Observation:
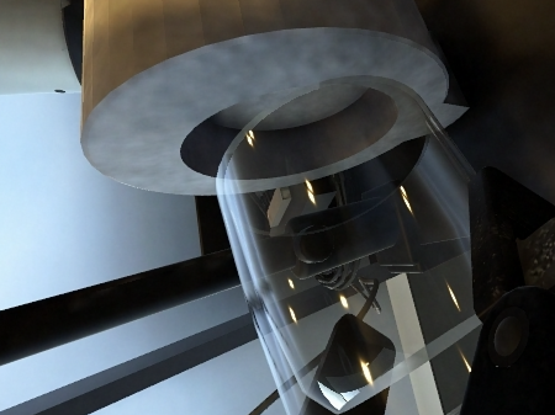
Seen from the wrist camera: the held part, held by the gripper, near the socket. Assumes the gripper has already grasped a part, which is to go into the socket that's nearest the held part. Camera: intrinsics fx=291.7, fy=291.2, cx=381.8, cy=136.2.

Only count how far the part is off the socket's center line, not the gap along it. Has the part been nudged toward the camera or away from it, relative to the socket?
Toward it

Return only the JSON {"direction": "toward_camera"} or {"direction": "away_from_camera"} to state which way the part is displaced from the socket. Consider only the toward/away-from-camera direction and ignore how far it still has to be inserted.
{"direction": "toward_camera"}

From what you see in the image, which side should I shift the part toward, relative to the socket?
The left

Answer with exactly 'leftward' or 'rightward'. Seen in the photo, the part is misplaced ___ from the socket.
rightward

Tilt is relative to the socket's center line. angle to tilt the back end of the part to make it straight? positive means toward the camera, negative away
-23°

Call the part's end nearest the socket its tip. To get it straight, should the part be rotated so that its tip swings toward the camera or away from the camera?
Toward the camera

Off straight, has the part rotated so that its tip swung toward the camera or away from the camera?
Away from the camera

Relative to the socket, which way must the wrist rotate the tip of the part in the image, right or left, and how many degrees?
Right, 7 degrees

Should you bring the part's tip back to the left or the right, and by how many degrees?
The right, 7°
